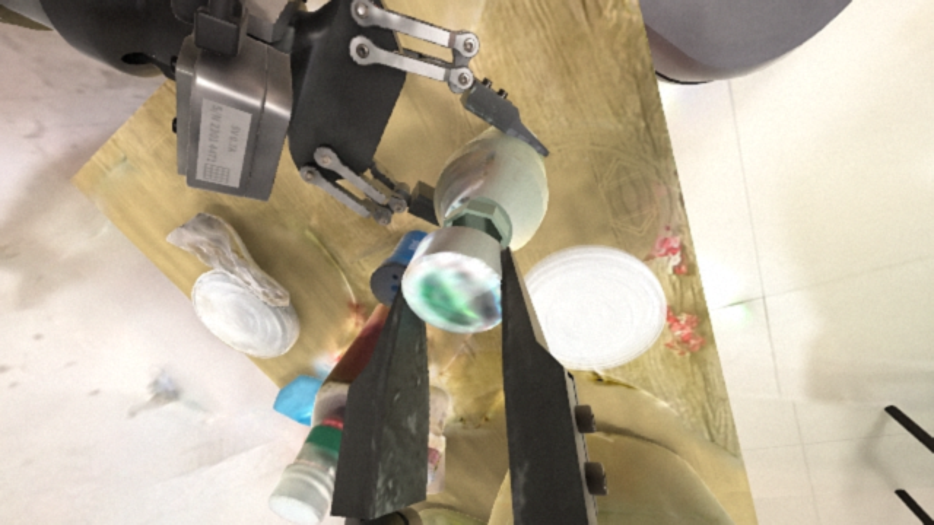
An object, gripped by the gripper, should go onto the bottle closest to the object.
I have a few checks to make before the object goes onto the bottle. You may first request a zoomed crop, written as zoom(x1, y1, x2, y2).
zoom(360, 160, 520, 320)
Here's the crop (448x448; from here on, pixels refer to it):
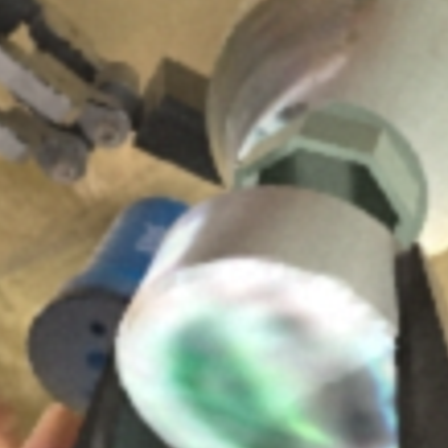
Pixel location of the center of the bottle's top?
(315, 230)
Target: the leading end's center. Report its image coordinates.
(290, 301)
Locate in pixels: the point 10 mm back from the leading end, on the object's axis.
(274, 362)
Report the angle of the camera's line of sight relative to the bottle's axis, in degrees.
26 deg
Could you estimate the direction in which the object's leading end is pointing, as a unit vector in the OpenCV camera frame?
[0.15, -0.61, 0.78]
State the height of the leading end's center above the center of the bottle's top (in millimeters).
19.4 mm
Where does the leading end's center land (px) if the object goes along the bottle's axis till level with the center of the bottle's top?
(317, 227)
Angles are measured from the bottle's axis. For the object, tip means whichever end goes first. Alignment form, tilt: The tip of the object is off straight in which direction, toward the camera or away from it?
The tip is off straight by 9° toward the camera.
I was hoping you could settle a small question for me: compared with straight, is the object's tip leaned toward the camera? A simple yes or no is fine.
Yes
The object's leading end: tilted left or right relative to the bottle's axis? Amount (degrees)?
left, 4 deg
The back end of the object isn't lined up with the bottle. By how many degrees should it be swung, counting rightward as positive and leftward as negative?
-4°
